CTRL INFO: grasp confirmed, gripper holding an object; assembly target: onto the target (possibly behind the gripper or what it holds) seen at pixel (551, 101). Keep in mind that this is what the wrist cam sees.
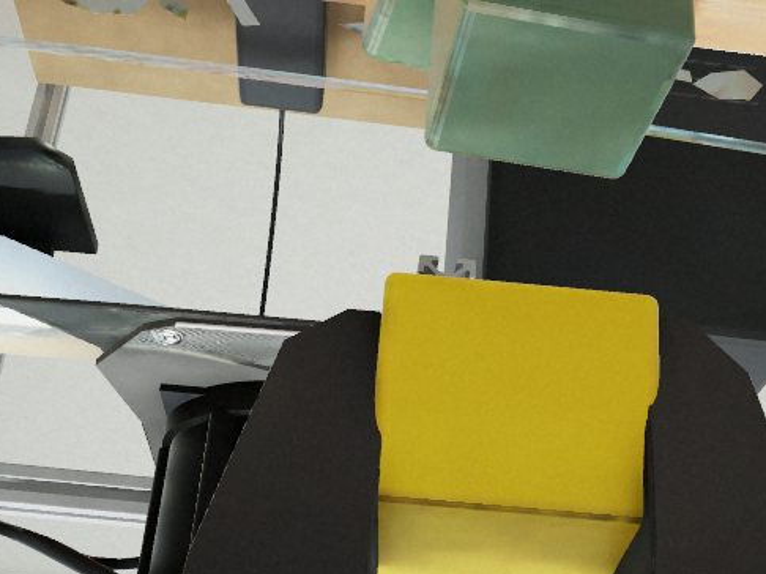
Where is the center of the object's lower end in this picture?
x=508, y=342
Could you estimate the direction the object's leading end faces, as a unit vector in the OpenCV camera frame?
[0.07, -0.90, 0.44]
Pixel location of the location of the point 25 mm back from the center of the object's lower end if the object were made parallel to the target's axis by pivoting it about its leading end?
x=500, y=544
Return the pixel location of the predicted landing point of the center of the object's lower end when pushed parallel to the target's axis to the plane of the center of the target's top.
x=517, y=118
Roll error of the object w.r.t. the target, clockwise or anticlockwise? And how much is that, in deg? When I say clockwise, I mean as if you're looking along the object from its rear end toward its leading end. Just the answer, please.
Anticlockwise, 6 degrees
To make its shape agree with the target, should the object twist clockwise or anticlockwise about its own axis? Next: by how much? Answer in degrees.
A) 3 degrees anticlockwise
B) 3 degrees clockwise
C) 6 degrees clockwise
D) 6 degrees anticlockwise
C
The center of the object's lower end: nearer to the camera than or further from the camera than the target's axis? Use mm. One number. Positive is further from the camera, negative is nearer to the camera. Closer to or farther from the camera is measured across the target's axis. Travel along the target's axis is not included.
4
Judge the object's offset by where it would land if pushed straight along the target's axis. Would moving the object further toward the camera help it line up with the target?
Yes
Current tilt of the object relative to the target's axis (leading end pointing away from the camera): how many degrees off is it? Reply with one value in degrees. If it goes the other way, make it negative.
0
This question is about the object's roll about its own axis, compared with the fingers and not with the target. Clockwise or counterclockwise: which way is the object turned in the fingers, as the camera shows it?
clockwise
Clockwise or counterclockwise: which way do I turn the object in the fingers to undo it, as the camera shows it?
counterclockwise
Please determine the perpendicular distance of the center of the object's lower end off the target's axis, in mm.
6 mm
